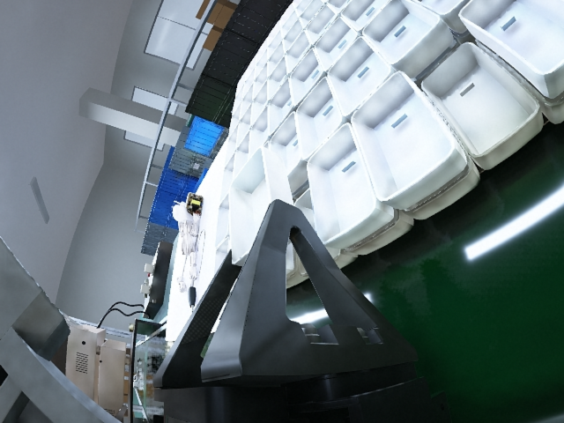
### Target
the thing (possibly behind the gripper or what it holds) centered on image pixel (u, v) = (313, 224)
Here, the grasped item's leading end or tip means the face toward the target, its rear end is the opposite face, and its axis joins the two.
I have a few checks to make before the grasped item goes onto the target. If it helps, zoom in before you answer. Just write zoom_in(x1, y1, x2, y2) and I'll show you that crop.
zoom_in(200, 140, 380, 320)
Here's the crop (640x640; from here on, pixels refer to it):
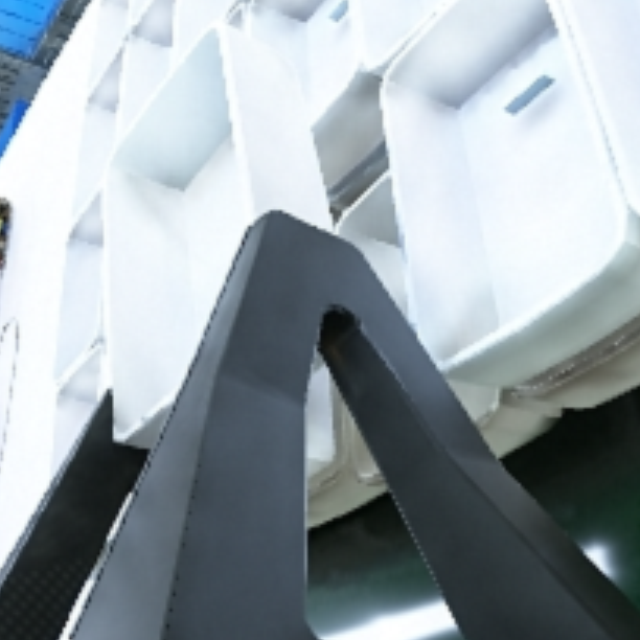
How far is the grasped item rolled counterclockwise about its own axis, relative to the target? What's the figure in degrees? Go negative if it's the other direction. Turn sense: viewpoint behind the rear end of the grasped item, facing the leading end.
8
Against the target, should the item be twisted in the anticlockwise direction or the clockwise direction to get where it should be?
clockwise
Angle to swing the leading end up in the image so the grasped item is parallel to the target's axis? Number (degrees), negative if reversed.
2
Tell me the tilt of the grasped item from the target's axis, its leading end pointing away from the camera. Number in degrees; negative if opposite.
4
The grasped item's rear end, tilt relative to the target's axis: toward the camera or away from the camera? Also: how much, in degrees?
Toward, 4 degrees
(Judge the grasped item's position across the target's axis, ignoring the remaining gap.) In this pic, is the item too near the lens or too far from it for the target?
Too near
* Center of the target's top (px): (405, 300)
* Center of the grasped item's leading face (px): (263, 253)
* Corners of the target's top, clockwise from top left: (330, 220), (453, 109), (509, 414), (351, 496)
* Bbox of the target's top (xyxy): [330, 109, 509, 496]
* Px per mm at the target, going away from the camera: 3.3
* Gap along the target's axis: 31.6 mm
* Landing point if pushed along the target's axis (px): (420, 303)
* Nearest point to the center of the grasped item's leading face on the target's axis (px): (250, 252)
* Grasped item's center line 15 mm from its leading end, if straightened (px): (176, 226)
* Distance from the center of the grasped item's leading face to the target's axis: 4.6 mm
